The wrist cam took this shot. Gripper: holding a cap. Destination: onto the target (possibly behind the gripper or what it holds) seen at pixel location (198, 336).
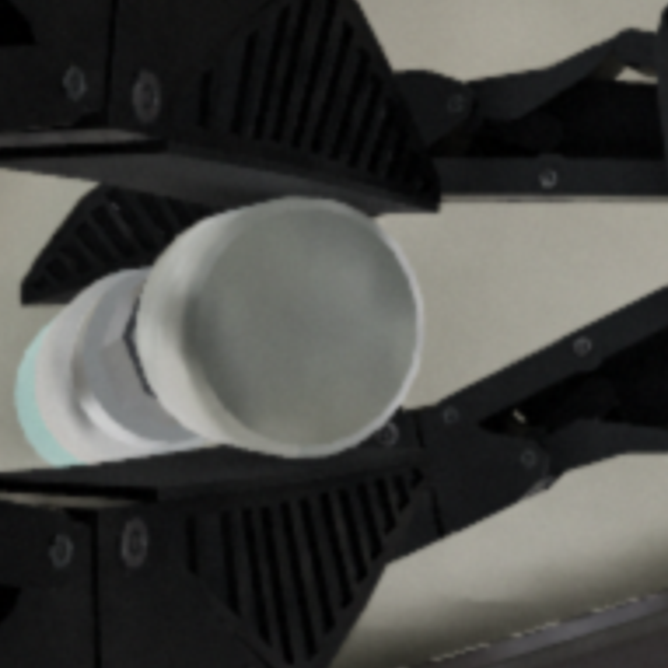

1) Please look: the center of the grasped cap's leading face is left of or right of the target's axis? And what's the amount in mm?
4.7 mm left

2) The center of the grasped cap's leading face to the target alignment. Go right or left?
right

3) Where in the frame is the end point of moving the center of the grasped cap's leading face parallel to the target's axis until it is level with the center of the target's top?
(168, 369)

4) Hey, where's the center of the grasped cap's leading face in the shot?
(248, 327)

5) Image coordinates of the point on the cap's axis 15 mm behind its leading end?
(282, 327)

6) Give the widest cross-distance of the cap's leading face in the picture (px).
237

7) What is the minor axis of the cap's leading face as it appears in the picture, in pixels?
220

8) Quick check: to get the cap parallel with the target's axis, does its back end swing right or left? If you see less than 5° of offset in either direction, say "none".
none

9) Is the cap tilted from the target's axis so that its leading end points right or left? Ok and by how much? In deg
2° left

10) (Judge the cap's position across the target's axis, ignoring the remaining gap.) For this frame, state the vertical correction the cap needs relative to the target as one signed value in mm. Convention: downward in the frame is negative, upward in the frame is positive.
+5.3 mm

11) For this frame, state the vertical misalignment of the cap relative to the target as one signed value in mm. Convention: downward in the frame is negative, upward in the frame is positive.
-5.3 mm

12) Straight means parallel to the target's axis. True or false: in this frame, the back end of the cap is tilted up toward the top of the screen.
False

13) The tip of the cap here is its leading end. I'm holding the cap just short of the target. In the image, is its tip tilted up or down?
Up
